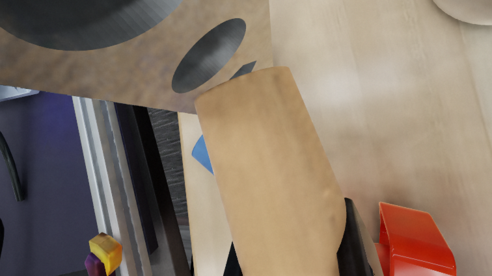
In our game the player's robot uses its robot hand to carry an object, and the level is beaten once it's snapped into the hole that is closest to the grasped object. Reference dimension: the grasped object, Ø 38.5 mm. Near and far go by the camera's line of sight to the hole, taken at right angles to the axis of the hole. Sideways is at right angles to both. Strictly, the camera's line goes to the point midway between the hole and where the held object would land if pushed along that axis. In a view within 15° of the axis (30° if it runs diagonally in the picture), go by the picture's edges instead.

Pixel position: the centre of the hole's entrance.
(212, 57)
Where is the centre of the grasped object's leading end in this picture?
(242, 85)
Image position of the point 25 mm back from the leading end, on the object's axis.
(266, 153)
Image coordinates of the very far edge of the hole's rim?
(222, 67)
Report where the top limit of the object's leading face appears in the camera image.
(289, 67)
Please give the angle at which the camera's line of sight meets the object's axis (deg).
80
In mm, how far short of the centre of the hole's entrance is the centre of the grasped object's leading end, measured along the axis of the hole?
17.0 mm
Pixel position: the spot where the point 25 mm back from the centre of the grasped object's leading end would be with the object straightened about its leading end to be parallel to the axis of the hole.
(293, 134)
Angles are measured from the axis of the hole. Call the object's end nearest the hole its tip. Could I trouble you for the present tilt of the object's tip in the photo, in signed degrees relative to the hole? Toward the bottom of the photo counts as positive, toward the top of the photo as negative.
-26°
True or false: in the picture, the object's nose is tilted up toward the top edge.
True
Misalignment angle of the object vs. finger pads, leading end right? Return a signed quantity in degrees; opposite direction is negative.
-1
